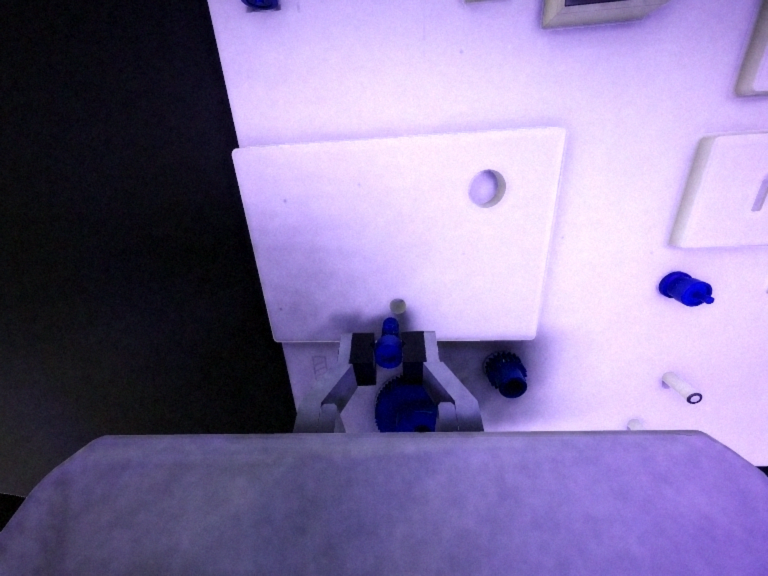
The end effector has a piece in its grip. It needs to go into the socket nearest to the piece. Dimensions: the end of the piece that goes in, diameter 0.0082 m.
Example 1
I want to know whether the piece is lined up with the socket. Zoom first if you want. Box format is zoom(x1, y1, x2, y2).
zoom(350, 270, 450, 370)
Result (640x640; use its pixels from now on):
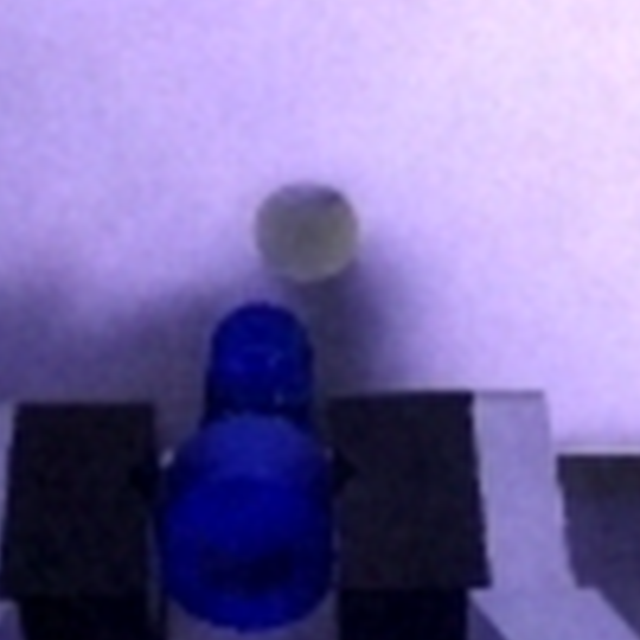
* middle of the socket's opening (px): (306, 232)
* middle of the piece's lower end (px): (261, 347)
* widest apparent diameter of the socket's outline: 105 px
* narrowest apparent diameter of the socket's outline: 94 px
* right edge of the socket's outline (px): (359, 236)
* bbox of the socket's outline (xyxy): [254, 184, 359, 278]
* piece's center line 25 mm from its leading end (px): (251, 525)
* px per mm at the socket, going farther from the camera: 10.5
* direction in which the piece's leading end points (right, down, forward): [0.05, -0.39, 0.92]
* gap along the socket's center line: 11.5 mm
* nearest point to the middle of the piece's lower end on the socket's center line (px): (302, 295)

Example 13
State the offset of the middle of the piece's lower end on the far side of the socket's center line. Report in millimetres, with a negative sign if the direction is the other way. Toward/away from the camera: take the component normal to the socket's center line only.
5.1

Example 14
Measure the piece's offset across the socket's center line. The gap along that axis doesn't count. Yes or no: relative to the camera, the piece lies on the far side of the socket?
Yes

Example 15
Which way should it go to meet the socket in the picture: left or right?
Right

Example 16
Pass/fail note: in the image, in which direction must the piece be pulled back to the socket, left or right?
Right
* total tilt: 1°
